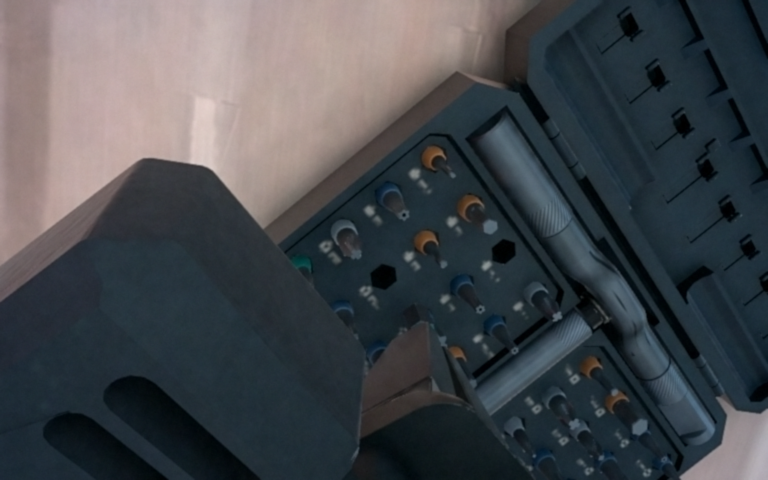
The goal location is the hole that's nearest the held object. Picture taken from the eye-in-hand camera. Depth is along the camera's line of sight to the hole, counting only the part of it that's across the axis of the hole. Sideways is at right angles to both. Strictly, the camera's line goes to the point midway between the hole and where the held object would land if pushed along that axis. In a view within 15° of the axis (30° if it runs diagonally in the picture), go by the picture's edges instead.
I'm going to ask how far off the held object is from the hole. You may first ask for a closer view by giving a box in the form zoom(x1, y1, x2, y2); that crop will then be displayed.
zoom(340, 240, 450, 350)
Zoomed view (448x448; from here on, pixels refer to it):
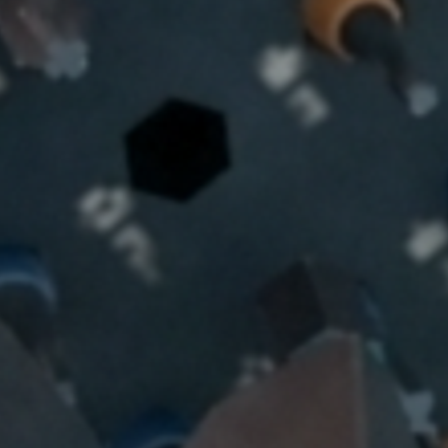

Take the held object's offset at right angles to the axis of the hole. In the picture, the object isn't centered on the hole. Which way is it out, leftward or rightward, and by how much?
Rightward, 2 mm

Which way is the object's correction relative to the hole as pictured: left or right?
Left

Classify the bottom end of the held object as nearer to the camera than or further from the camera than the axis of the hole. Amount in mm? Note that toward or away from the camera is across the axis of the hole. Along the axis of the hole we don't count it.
8 mm further
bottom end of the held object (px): [306, 300]
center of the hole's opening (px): [178, 150]
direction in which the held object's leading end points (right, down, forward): [-0.15, -0.42, 0.89]
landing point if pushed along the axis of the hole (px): [259, 227]
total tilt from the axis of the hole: 7 degrees
